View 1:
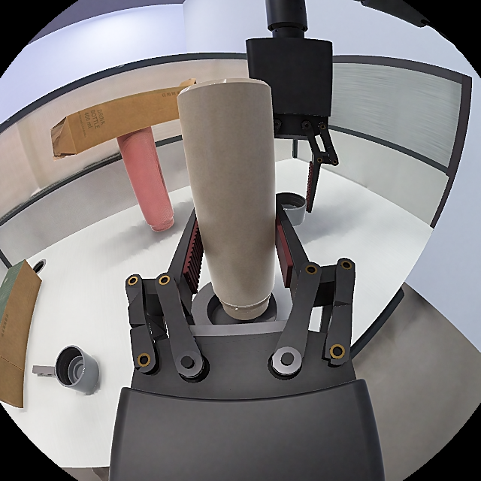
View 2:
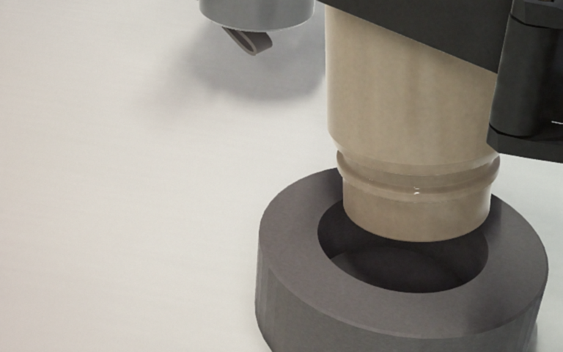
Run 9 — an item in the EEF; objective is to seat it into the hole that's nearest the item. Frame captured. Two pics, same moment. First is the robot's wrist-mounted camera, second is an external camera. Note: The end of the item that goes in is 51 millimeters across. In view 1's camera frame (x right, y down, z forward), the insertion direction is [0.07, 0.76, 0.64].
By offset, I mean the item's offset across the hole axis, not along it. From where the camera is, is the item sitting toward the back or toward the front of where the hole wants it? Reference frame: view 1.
back
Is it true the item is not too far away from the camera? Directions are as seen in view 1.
No
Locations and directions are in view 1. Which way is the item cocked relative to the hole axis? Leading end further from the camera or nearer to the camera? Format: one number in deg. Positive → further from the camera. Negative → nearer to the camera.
-7
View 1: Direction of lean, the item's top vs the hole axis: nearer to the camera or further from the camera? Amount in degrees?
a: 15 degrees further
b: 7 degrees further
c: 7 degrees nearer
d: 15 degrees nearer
b
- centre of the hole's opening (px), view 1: (232, 308)
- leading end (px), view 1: (245, 301)
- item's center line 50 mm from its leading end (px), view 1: (241, 264)
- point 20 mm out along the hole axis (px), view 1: (230, 297)
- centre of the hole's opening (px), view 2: (402, 237)
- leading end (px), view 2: (415, 203)
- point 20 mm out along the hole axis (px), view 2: (411, 184)
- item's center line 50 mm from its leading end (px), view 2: (421, 58)
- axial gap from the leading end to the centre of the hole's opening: 4.1 mm
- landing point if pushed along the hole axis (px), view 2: (413, 214)
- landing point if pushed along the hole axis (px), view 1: (245, 303)
